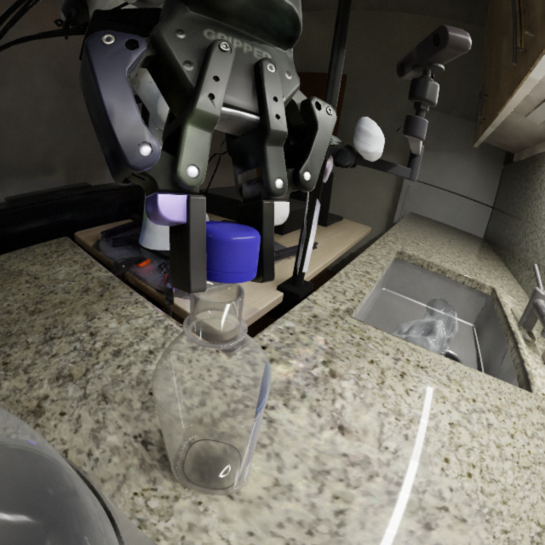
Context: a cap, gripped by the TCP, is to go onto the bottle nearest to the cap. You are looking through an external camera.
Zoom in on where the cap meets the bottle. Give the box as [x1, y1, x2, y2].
[160, 210, 280, 330]
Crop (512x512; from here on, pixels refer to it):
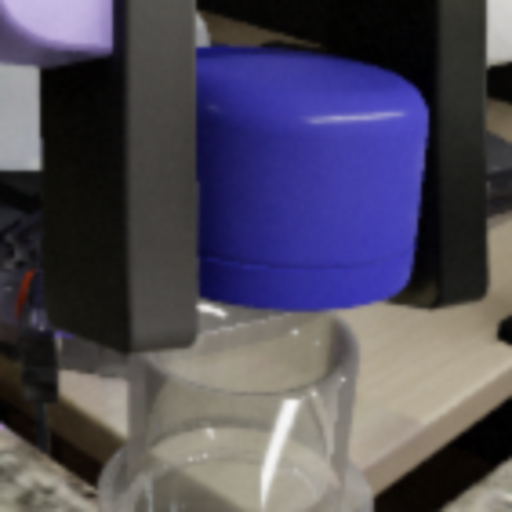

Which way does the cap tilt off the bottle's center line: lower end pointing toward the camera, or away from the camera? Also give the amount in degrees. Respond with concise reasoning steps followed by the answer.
If it were straight, the cap would be seen about 64° from end-on
It's seen about 71° from end-on
Its rear end leans 71 - 64 = 7° away from the camera, so its lower end points toward the camera
=> toward, 7°

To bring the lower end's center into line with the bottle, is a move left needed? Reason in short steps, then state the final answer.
Lower end at (266, 257), bottle at (245, 339)
Gap along the axis ≈ 10.7 mm
Pushed straight on, it lands at (259, 347)
Its miss has a component of 14.6 px right
Scale that way ≈ 9.26 px/mm
Offset = 14.6 / 9.26 = 1.6 mm
=> yes

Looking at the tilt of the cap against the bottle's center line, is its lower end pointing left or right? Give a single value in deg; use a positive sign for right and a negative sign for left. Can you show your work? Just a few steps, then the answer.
Lower end at (266, 257)
10 mm back along its center line: (276, 164)
If it were straight, that would be at (274, 167)
The difference has a component of 2.1 px right
At about 9.96 px/mm, that's 2.1 / 9.96 = 0.2 mm
Its rear end leans asin(0.2 / 10) = 1° that way, so its lower end points left
=> -1

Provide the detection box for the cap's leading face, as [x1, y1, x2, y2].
[122, 213, 408, 313]

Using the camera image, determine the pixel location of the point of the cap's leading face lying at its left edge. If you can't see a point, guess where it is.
(122, 243)

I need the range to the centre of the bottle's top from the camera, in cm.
13.0 cm

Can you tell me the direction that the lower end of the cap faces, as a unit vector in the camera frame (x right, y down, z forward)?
[-0.16, 0.94, 0.31]

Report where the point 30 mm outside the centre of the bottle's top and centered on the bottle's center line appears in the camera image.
(267, 72)
